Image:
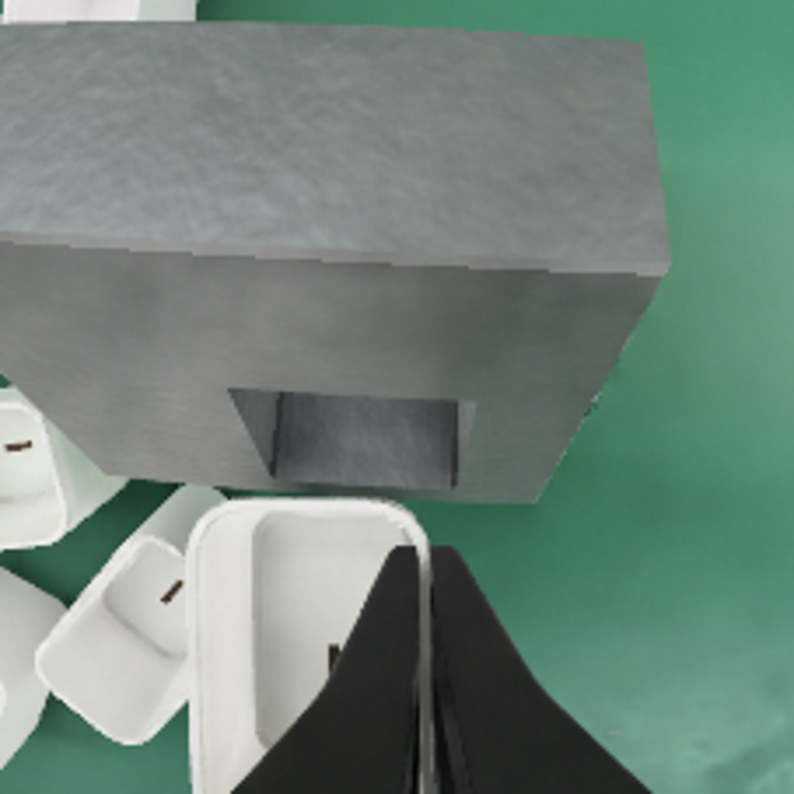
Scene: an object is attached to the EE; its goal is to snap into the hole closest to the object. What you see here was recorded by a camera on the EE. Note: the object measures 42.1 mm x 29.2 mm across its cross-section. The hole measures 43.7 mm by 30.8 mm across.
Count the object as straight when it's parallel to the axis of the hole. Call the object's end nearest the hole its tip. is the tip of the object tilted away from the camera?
no

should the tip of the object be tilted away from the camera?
yes

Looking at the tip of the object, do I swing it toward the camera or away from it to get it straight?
Away

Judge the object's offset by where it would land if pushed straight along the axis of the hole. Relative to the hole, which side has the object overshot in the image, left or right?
Left

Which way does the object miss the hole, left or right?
left

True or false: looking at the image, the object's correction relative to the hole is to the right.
True

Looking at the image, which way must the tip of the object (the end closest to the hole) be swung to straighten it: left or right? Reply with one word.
right
